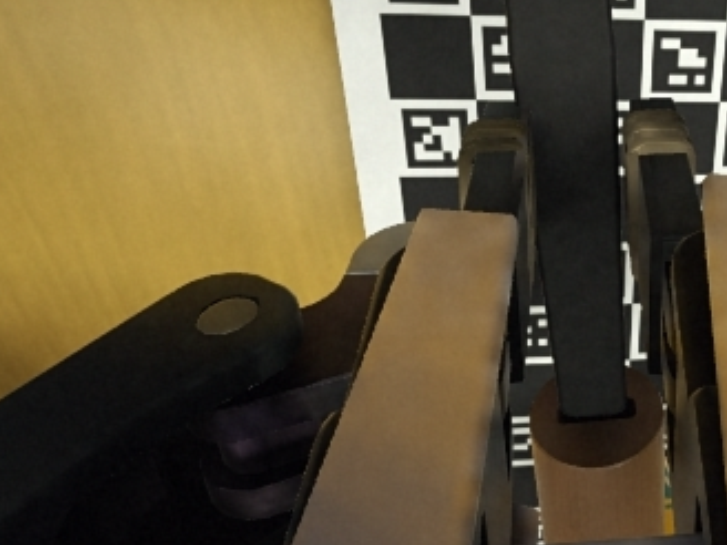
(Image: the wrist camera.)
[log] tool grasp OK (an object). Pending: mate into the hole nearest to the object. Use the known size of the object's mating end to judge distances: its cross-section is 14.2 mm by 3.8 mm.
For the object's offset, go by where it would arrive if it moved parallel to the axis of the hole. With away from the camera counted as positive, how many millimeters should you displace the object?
3 mm
